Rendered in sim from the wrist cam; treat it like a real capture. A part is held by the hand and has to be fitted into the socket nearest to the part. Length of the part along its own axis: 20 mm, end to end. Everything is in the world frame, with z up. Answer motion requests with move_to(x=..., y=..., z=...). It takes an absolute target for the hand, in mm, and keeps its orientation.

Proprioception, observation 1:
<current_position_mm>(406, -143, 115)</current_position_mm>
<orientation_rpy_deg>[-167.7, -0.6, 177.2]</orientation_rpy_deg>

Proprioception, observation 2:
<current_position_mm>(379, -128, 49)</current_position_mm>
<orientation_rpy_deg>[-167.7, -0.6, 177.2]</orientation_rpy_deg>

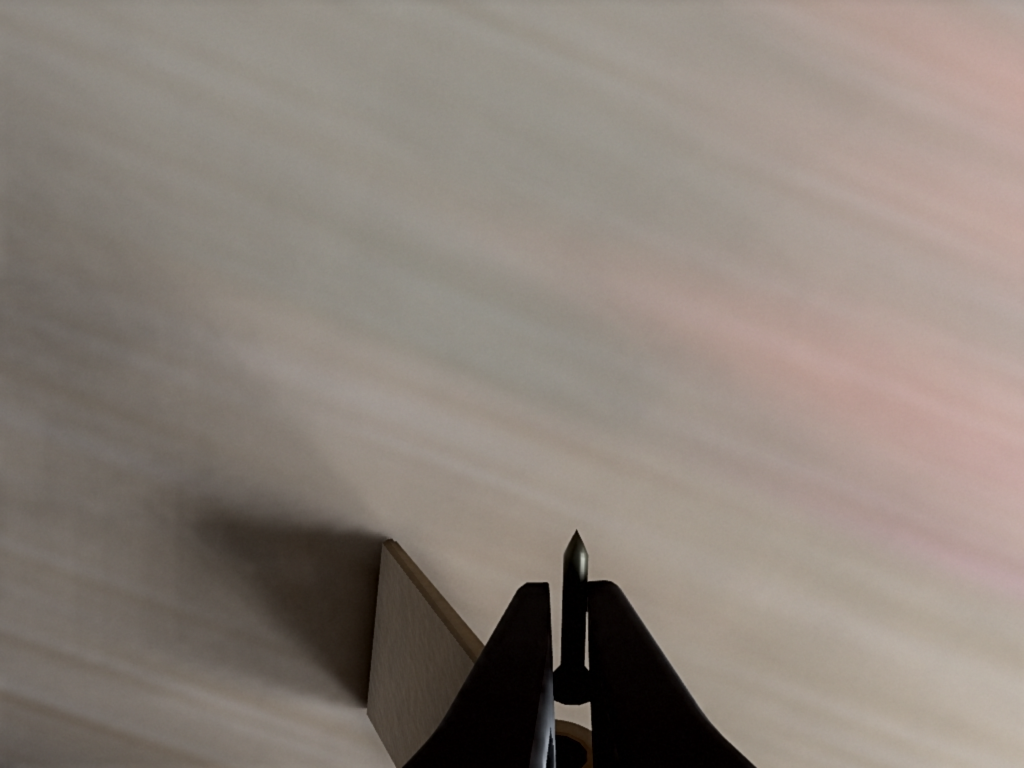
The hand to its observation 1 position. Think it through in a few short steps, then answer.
Now at (379, -128, 49)
Move by (27, -15, 66)
x: 379 + 27 = 406
y: -128 - 15 = -143
z: 49 + 66 = 115
Answer: move_to(x=406, y=-143, z=115)
